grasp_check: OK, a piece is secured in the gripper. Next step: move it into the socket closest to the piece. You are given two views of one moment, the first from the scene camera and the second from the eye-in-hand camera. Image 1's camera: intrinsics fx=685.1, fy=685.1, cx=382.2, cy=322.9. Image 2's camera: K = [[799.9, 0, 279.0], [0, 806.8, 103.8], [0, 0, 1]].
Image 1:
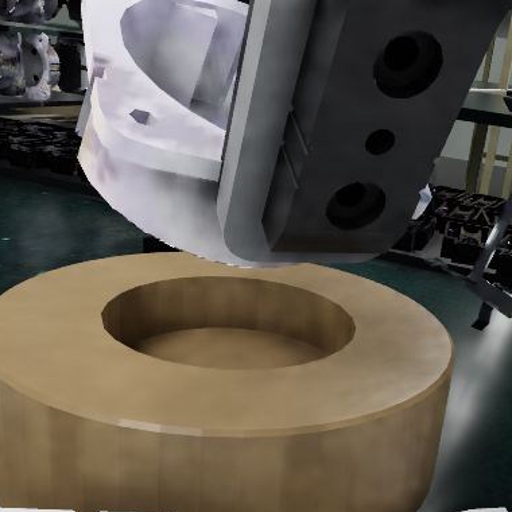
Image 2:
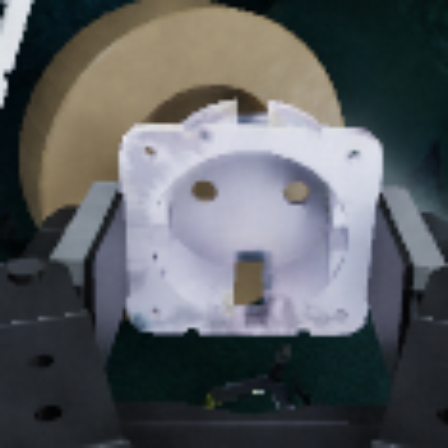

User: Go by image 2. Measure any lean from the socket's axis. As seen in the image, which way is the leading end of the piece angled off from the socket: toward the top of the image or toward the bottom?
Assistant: top
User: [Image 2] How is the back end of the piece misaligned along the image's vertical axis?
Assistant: Tilted down
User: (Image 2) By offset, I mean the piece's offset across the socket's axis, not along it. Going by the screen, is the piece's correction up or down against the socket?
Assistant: The correction is down on the screen.
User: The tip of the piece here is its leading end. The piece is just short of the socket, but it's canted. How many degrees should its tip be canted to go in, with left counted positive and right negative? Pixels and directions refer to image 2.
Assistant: +26°
